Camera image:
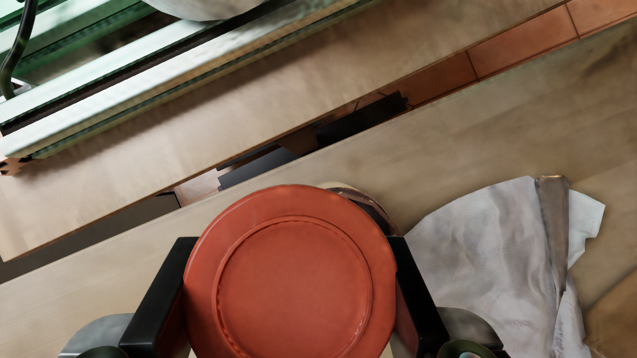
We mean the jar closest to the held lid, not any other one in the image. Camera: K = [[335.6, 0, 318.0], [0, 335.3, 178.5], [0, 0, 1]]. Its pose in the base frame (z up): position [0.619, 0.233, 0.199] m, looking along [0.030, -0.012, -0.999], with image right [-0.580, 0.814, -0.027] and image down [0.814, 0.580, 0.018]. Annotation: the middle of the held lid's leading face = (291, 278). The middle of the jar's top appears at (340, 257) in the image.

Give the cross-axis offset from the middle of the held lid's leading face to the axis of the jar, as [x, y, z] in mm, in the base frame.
[-8.0, 13.8, 0.0]
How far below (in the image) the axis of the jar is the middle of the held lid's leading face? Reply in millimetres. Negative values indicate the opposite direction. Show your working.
Leading end at (291, 278), jar at (340, 257)
Gap along the axis ≈ 30.7 mm
Pushed straight on, it lands at (300, 253)
Its miss has a component of 3.7 px toward the top of the picture
Scale that way ≈ 2.54 px/mm
Offset = 3.7 / 2.54 = 1.5 mm
=> -1.5
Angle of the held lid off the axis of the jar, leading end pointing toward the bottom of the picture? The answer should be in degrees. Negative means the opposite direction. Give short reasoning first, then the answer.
Leading end at (291, 278)
10 mm back along its center line: (292, 287)
If it were straight, that would be at (287, 289)
The difference has a component of 2.3 px toward the top of the picture
At about 3.67 px/mm, that's 2.3 / 3.67 = 0.6 mm
Its rear end leans asin(0.6 / 10) = 3° that way, so its leading end points toward the bottom of the picture
=> +3
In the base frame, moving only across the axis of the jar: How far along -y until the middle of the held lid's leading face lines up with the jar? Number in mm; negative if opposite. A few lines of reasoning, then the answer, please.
Move right ≈ 15.9 mm, along [-0.58, 0.81, 0.00]
Move toward the bottom of the picture ≈ 1.4 mm, along [0.81, 0.58, 0.00]
y: 15.9 × 0.81 + 1.4 × 0.58 = 13.7 mm
=> -13.7
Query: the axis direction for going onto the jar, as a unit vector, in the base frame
[0.00, 0.00, -1.00]
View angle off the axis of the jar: 14°
